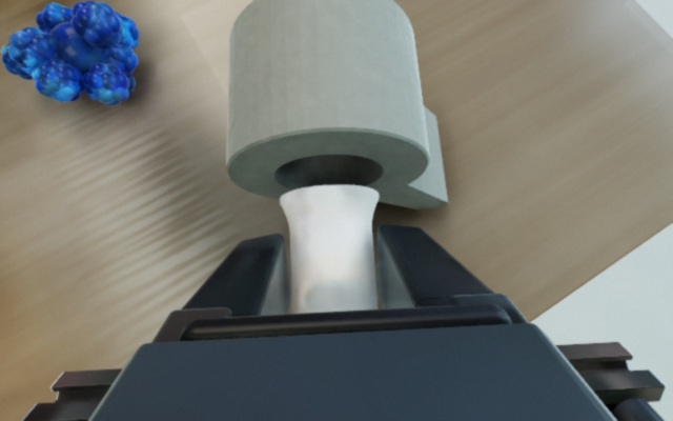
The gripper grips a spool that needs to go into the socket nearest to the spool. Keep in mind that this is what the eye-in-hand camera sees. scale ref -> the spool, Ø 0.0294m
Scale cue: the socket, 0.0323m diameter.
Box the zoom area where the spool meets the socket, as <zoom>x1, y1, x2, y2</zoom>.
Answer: <zoom>230, 100, 470, 340</zoom>
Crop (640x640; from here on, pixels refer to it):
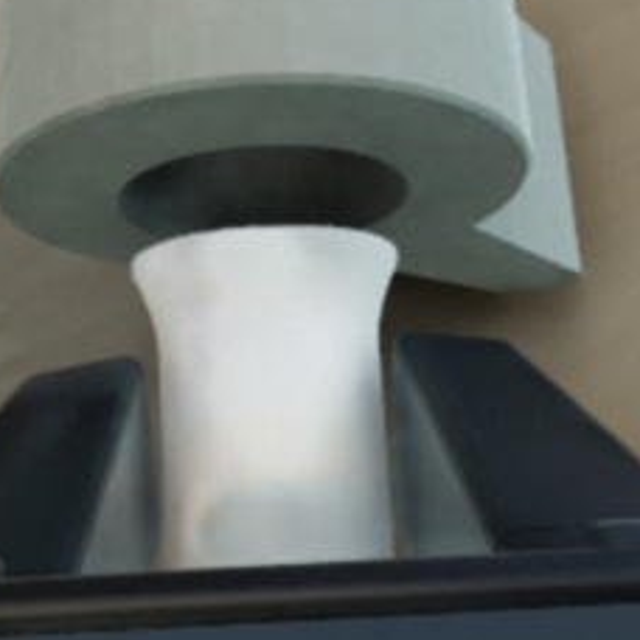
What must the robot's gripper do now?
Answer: Tilt the spool's tail end 4° toward the viewer, pivoting on its leading end. Move the spool 2 mm toward the viewer. Then push it straight in.
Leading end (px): (264, 258)
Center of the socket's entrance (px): (263, 203)
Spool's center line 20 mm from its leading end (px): (273, 439)
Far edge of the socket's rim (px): (265, 245)
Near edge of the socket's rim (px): (260, 145)
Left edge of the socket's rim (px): (118, 210)
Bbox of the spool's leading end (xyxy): [131, 224, 395, 284]
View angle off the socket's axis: 70°
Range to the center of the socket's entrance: 10.4 cm
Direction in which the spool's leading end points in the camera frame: [-0.05, -0.98, 0.18]
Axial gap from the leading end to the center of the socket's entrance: 6 mm
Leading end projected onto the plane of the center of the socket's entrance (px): (261, 208)
